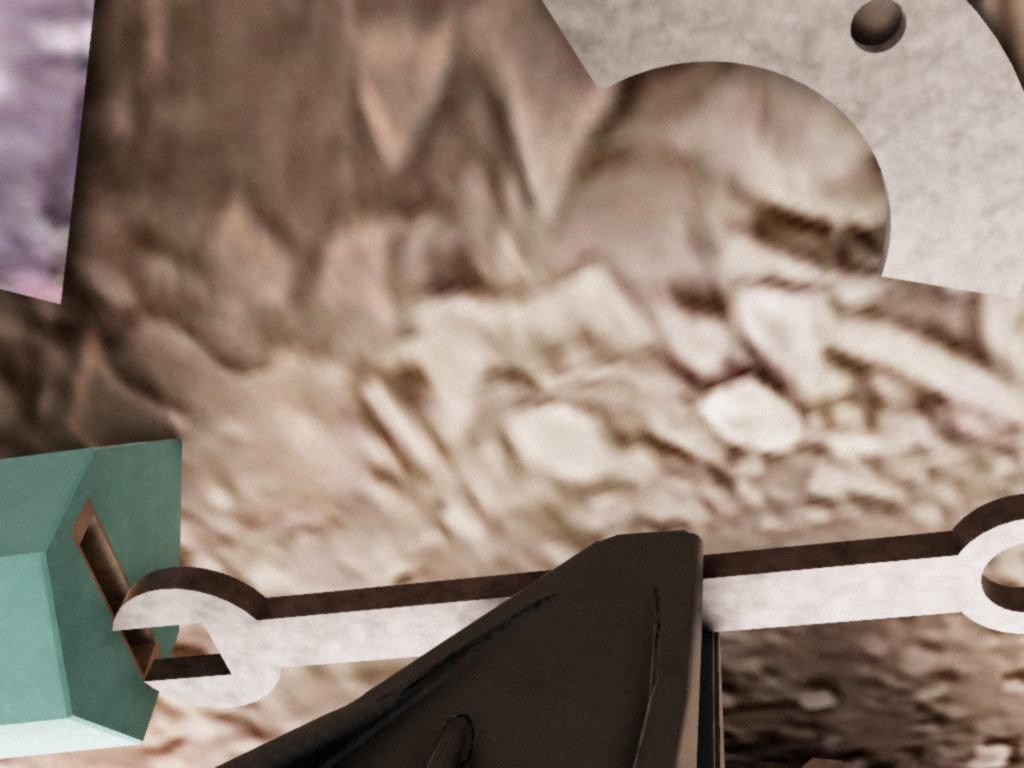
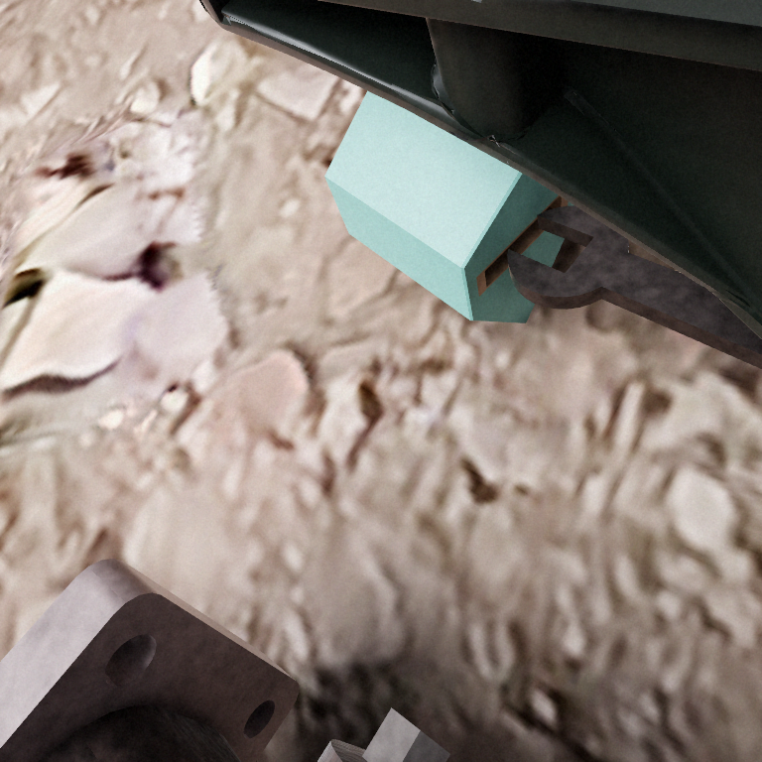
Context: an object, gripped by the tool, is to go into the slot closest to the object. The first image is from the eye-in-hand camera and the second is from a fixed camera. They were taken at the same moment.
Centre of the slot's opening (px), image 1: [119, 596]
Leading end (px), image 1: [134, 645]
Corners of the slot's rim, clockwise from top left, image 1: [93, 513], [155, 643], [144, 675], [79, 545]
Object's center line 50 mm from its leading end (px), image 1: [485, 613]
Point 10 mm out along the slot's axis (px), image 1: [188, 588]
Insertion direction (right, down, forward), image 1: [-0.99, 0.13, 0.10]
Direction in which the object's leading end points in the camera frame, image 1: [-0.96, 0.13, 0.24]
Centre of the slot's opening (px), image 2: [523, 241]
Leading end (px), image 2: [523, 238]
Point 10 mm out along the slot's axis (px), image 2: [560, 263]
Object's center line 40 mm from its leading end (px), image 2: [715, 317]
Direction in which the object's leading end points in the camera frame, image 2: [-0.71, -0.47, 0.53]
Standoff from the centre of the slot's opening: 3 mm
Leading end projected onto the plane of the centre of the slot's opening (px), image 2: [513, 232]
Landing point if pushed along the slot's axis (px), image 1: [114, 647]
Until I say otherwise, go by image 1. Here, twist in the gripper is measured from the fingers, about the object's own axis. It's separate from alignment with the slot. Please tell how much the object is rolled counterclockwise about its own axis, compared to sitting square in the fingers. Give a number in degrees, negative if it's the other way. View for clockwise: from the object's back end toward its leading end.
-1
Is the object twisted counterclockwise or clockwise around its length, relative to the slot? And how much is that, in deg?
0°
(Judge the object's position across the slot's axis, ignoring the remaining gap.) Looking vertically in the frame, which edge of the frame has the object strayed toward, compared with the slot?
The bottom edge
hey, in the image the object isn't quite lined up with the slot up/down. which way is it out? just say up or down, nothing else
down
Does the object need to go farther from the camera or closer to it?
Farther from the camera, by 3 mm.
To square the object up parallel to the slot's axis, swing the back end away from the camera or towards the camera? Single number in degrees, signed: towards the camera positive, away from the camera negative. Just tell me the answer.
-8
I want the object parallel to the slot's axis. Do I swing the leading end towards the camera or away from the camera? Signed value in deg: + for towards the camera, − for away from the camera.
8
